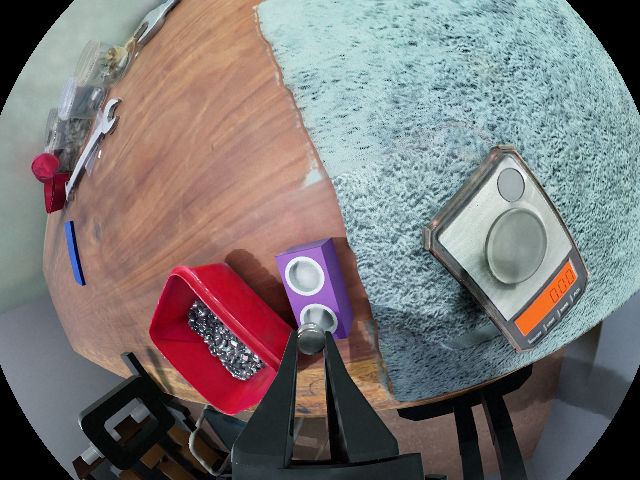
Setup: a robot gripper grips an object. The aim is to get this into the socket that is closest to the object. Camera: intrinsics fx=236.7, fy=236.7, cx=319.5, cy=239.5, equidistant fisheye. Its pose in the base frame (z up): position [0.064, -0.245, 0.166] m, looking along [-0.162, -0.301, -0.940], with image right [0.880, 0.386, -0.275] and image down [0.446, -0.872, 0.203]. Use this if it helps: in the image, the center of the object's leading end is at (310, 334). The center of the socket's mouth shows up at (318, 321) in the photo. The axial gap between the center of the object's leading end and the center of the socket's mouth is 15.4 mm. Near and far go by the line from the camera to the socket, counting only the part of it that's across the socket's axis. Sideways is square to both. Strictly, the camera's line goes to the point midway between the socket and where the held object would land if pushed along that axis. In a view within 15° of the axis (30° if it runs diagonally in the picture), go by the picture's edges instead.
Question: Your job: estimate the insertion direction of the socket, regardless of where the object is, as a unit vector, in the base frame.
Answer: [0.00, 0.00, -1.00]
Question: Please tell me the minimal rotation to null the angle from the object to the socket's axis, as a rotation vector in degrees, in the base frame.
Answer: [13, -15, 0]
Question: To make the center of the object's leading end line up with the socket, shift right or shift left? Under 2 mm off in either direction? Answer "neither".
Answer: neither
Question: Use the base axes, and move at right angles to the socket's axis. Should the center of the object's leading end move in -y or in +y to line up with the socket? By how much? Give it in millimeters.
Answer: +y, 0.6 mm
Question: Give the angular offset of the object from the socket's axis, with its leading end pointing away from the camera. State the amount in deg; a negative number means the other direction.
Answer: 14
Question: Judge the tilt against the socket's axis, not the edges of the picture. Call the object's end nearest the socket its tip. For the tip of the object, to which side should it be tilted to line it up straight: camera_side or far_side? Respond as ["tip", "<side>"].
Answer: ["tip", "camera_side"]
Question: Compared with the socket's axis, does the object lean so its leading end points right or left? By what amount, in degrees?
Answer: Left, 15°
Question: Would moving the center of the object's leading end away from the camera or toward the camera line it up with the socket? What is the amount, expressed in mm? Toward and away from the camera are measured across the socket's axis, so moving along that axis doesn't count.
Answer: Toward, 0.6 mm
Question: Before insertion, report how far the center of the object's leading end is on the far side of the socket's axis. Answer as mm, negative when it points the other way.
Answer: 0.6
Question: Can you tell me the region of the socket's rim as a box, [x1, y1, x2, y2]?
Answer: [303, 307, 333, 333]
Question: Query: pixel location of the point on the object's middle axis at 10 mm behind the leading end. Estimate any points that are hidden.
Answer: (311, 342)
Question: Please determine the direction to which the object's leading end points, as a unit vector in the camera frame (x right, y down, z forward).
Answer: [-0.06, -0.11, 0.99]
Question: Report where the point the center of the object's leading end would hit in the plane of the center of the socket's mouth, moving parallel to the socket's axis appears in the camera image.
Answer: (317, 321)
